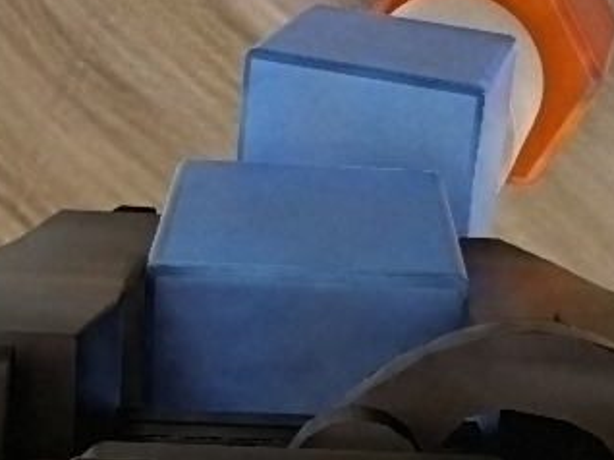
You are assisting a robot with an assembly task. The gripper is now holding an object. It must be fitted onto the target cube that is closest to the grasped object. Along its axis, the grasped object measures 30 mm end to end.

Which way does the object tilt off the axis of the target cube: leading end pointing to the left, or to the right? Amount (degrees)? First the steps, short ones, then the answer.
Leading end at (303, 285)
20 mm back along its center line: (301, 367)
If it were straight, that would be at (247, 364)
The difference has a component of 51.7 px to the right
At about 9.82 px/mm, that's 51.7 / 9.82 = 5.3 mm
Its rear end leans asin(5.3 / 20) = 15° that way, so its leading end points to the left
Final answer: left, 15 deg
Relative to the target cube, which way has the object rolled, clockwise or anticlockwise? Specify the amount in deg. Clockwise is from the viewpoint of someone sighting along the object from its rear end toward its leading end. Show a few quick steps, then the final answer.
Across its leading end, its midline runs from (173, 279) to (432, 291)
Matched to the target cube, that would run from (173, 273) to (432, 296)
So it's rolled about 3° anticlockwise
Final answer: anticlockwise, 3 deg
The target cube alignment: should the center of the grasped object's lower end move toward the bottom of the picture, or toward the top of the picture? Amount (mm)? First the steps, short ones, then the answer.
Leading end at (303, 285), target cube at (351, 179)
Gap along the axis ≈ 15.1 mm
Pushed straight on, it lands at (337, 237)
Its miss has a component of 58.5 px toward the bottom of the picture
Scale that way ≈ 7.78 px/mm
Offset = 58.5 / 7.78 = 7.5 mm
Final answer: up, 7.5 mm
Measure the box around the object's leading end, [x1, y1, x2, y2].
[170, 154, 443, 407]
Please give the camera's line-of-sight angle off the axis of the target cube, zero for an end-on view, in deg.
24 deg
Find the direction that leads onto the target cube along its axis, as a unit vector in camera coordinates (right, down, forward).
[0.23, -0.28, 0.93]
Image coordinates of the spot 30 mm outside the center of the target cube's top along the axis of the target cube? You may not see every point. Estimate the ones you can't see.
(278, 275)
